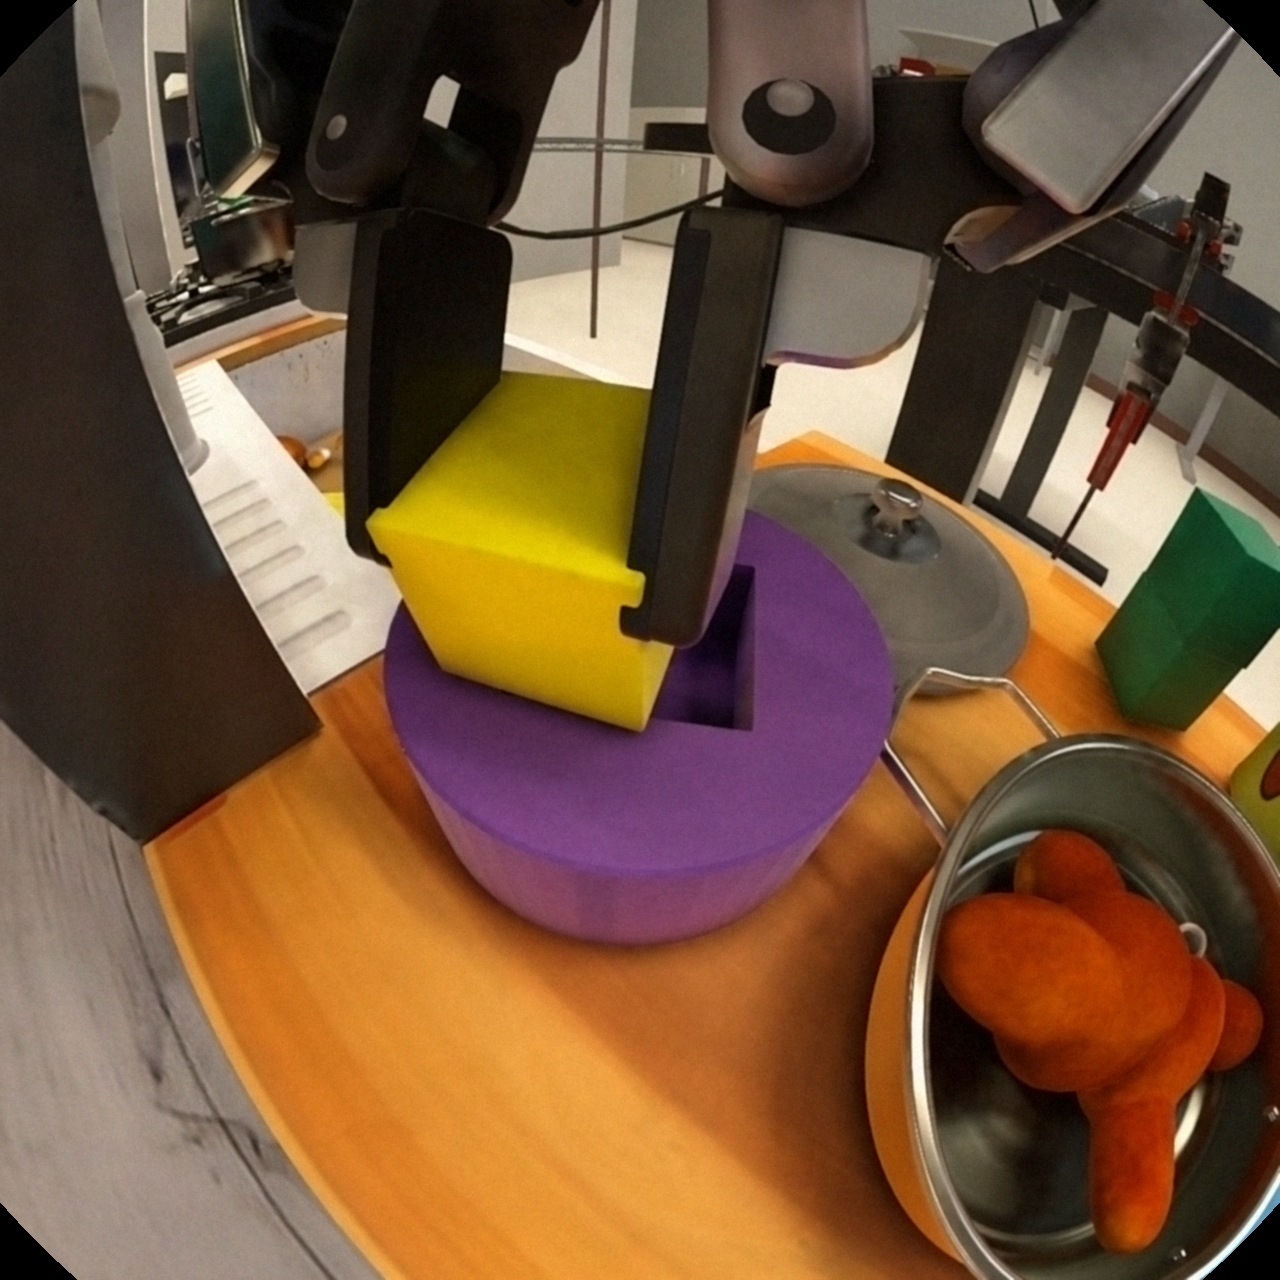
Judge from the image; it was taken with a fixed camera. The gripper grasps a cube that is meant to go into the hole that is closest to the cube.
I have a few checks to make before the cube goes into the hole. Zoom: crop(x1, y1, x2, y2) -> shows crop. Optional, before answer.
crop(140, 270, 920, 1050)
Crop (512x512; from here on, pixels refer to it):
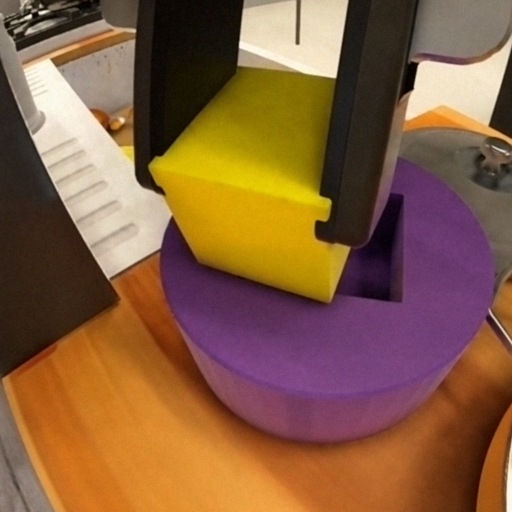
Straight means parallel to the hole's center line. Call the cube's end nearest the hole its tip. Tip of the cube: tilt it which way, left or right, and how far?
4° to the left
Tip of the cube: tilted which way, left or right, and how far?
4° to the right
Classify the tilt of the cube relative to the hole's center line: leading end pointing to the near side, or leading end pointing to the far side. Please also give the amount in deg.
10° to the far side
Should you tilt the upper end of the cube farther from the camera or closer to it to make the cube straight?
farther
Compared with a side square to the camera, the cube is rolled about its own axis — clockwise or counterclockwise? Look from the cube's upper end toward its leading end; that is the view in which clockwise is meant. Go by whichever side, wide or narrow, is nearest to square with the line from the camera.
clockwise
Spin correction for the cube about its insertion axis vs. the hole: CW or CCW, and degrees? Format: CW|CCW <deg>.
CCW 10
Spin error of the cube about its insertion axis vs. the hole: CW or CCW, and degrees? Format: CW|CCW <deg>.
CW 10
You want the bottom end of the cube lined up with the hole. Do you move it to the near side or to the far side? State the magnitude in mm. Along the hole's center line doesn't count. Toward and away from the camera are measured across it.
2 mm to the far side
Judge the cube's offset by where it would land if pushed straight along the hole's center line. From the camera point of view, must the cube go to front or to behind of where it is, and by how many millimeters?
To behind, 2 mm
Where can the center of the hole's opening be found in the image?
(330, 231)
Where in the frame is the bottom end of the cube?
(287, 224)
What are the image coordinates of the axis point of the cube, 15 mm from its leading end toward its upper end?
(279, 176)
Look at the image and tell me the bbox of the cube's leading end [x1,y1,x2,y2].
[197, 163, 370, 304]
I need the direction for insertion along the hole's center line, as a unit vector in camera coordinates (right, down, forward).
[-0.06, 0.68, 0.73]
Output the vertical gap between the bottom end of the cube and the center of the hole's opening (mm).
3
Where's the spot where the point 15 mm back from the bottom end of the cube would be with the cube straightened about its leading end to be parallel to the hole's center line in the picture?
(286, 167)
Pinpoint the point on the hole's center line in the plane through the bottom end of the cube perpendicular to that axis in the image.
(331, 219)
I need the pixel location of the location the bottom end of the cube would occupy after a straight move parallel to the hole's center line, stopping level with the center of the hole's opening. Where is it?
(287, 235)
